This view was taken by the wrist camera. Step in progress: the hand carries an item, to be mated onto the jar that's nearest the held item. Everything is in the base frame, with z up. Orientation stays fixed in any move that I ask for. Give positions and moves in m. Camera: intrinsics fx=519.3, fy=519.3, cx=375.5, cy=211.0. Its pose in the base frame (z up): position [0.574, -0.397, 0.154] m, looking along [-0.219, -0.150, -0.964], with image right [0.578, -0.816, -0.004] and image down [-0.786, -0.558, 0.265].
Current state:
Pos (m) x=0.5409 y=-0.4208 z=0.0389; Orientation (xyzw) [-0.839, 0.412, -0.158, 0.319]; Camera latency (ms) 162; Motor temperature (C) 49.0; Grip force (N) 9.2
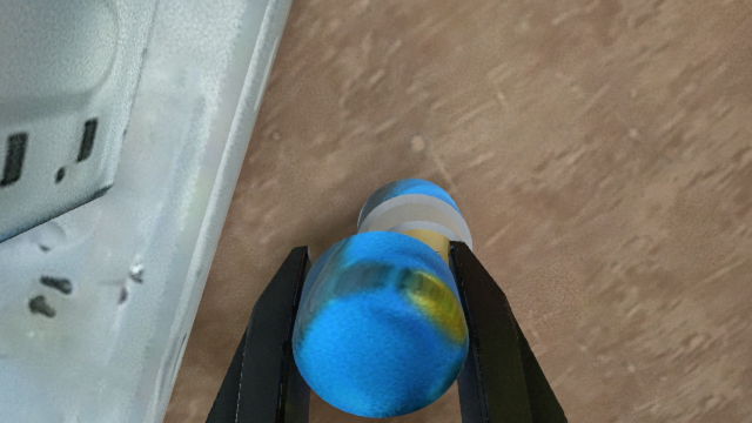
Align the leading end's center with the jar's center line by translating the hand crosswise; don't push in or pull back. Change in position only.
x=0.0059 y=-0.0071 z=0.0000
